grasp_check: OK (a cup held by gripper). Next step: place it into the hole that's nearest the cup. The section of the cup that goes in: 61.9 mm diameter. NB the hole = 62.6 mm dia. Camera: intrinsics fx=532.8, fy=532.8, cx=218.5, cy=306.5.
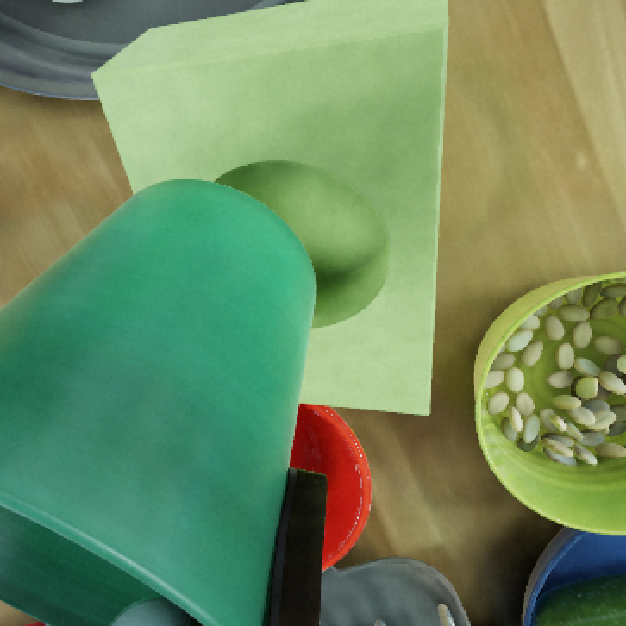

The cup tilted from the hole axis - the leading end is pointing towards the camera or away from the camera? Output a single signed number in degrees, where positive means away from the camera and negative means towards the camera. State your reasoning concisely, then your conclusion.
Leading end at (213, 268)
50 mm back along its center line: (127, 422)
If it were straight, that would be at (139, 420)
The difference has a component of 7.7 px away from the camera
At about 2.53 px/mm, that's 7.7 / 2.53 = 3.0 mm
Its tail end leans asin(3.0 / 50) = 3° that way, so its leading end points towards the camera
So: -3
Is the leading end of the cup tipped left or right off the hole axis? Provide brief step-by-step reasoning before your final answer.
Leading end at (213, 268)
50 mm back along its center line: (127, 422)
If it were straight, that would be at (139, 420)
The difference has a component of 11.2 px left
At about 4.93 px/mm, that's 11.2 / 4.93 = 2.3 mm
Its tail end leans asin(2.3 / 50) = 3° that way, so its leading end points right
So: right
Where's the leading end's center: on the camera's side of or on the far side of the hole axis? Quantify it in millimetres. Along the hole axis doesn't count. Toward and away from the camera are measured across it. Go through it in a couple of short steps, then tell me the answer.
Leading end at (213, 268), hole at (284, 254)
Gap along the axis ≈ 25.6 mm
Pushed straight in, it lands at (238, 216)
Its miss has a component of 18.5 px towards the camera
Scale that way ≈ 2.66 px/mm
Offset = 18.5 / 2.66 = 7.0 mm
So: 7.0 mm to the camera's side
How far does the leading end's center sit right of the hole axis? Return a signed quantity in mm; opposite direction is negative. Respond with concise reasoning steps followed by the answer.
Leading end at (213, 268), hole at (284, 254)
Gap along the axis ≈ 25.6 mm
Pushed straight in, it lands at (238, 216)
Its miss has a component of 56.4 px left
Scale that way ≈ 3.3 px/mm
Offset = 56.4 / 3.3 = 17.1 mm
So: -17.1
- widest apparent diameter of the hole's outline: 206 px
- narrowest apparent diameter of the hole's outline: 163 px
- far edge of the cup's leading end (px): (193, 328)
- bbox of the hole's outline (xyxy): [187, 160, 390, 328]
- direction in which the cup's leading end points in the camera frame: [0.35, -0.68, 0.65]
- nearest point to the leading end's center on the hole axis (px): (264, 309)
